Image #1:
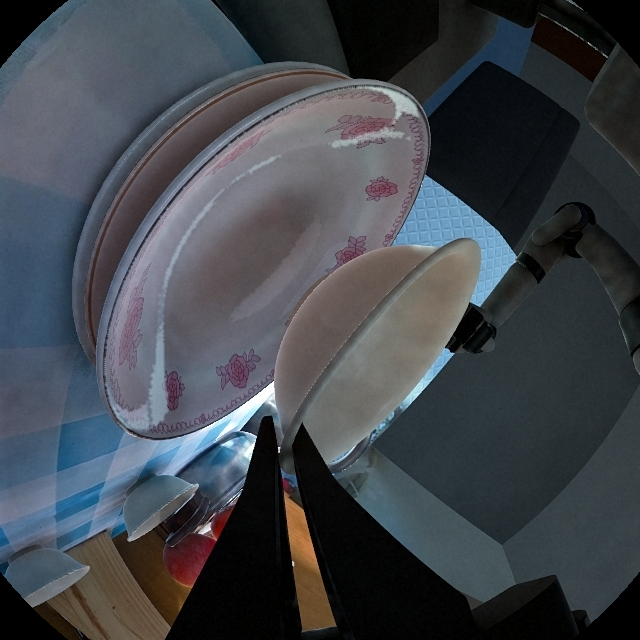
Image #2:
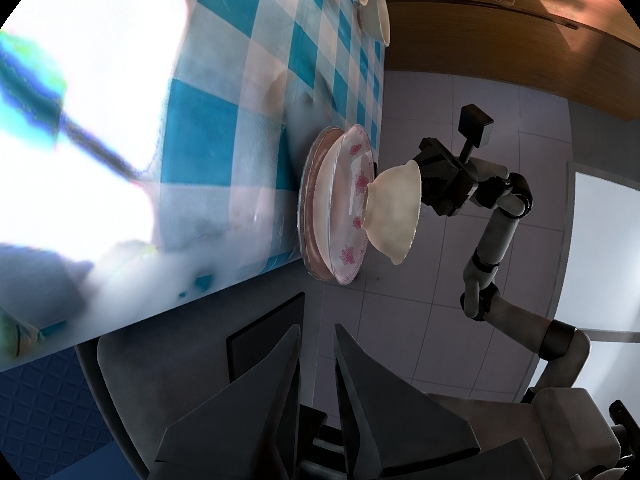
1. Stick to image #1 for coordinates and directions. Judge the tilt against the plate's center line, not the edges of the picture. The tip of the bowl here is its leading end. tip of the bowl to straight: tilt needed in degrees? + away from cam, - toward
-19°

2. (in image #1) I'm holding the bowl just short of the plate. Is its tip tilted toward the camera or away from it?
Away from the camera.

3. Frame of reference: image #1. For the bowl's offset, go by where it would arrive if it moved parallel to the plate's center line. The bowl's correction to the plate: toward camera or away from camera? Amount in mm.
Toward camera, 9.6 mm.

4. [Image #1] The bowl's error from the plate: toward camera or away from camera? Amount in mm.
Away from camera, 9.6 mm.

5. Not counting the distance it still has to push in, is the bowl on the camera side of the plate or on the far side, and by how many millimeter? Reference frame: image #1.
On the far side, 9.6 mm.
